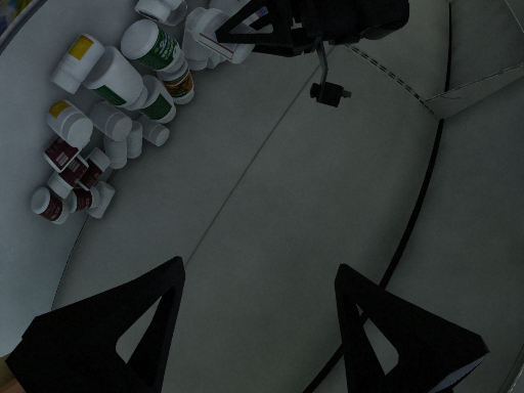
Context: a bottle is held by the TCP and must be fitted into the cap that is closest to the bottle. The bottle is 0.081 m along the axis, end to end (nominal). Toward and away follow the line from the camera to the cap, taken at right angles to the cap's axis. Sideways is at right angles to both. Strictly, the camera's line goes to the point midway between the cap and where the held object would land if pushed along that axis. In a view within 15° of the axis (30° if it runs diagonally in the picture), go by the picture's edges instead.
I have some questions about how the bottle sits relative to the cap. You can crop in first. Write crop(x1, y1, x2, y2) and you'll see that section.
crop(170, 0, 300, 130)
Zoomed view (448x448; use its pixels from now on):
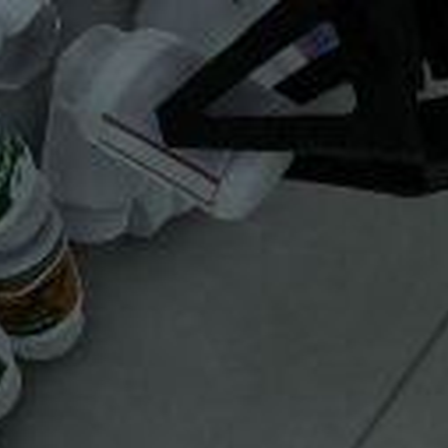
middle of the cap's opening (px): (23, 43)
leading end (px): (84, 65)
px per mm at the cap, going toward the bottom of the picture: 2.6
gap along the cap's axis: 34.9 mm
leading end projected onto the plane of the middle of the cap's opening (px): (15, 43)
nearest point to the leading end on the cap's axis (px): (92, 65)

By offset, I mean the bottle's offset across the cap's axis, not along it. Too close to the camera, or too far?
Too close.

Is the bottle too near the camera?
Yes

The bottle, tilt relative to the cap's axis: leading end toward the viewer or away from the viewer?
toward

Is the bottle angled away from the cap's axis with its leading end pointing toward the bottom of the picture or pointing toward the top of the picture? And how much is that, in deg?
up, 7 degrees

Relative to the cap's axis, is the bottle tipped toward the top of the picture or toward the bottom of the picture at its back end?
down
